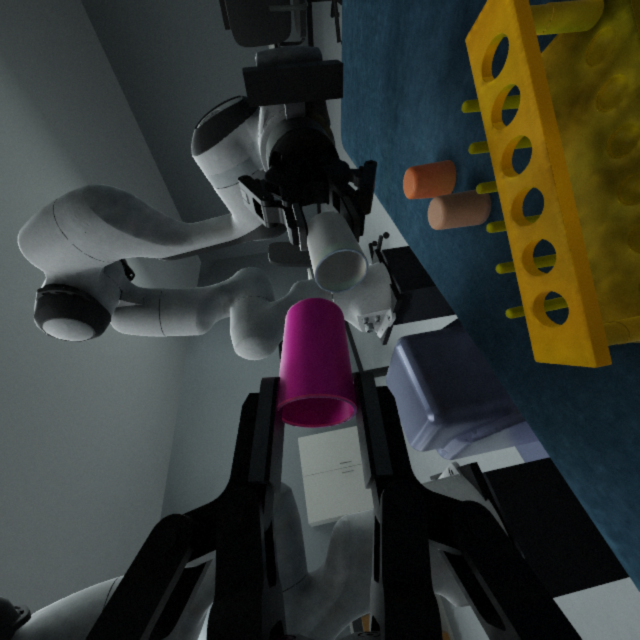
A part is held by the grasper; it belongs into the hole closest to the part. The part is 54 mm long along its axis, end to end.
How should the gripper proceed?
Tilt the part's back end 9 degrees to the right, pivoting on its leading end. Move the part 22.0 mm to the right and 15.0 mm further from the camera. Then push it straight in.
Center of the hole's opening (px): (341, 272)
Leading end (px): (314, 314)
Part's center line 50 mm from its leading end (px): (317, 407)
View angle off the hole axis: 42 degrees
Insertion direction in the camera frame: [-0.19, -0.74, 0.64]
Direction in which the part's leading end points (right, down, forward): [-0.04, -0.77, 0.64]
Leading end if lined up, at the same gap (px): (359, 318)
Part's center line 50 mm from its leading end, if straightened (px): (336, 404)
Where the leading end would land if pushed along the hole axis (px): (303, 265)
